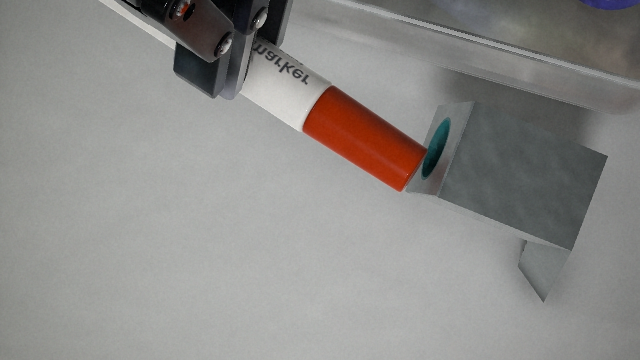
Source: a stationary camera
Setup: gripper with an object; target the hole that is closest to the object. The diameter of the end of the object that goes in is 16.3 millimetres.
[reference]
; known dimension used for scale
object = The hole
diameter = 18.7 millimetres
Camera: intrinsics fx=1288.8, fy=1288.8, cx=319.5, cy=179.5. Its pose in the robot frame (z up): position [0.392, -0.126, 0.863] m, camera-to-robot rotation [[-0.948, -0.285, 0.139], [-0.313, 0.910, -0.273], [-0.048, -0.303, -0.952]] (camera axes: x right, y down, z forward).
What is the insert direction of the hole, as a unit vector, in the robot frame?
[-0.95, 0.00, -0.31]
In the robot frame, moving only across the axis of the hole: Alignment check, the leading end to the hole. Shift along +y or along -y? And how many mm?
-y, 11.1 mm
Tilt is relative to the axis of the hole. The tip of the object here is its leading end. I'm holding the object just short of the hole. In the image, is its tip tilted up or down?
Down
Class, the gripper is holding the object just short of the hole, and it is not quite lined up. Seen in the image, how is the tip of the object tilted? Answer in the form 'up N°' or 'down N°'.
down 11°
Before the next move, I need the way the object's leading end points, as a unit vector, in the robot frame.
[-0.96, 0.27, -0.09]
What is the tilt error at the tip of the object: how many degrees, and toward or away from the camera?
17° toward the camera
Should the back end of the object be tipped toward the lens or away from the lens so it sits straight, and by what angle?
Toward the lens, 17°
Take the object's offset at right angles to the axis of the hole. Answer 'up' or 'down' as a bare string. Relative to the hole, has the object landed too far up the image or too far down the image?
down
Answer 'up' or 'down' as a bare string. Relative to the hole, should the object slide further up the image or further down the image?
up
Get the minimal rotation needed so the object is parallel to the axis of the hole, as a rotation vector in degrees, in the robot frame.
[-5, -12, 15]
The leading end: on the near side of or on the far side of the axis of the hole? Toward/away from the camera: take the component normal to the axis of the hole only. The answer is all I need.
Near side
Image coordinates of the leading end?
(414, 171)
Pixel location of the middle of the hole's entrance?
(435, 148)
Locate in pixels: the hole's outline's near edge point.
(442, 151)
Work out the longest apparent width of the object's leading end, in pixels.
52 px
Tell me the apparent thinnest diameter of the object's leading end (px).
3 px
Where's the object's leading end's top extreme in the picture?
(429, 149)
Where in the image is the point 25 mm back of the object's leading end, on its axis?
(344, 125)
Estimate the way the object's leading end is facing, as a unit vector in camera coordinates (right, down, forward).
[0.83, 0.55, -0.12]
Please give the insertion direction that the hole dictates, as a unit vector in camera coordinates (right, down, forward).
[0.92, 0.36, 0.16]
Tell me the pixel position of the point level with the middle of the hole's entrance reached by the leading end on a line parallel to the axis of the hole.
(431, 178)
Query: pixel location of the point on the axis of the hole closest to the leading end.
(419, 142)
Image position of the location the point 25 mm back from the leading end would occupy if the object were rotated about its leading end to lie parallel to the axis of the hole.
(337, 140)
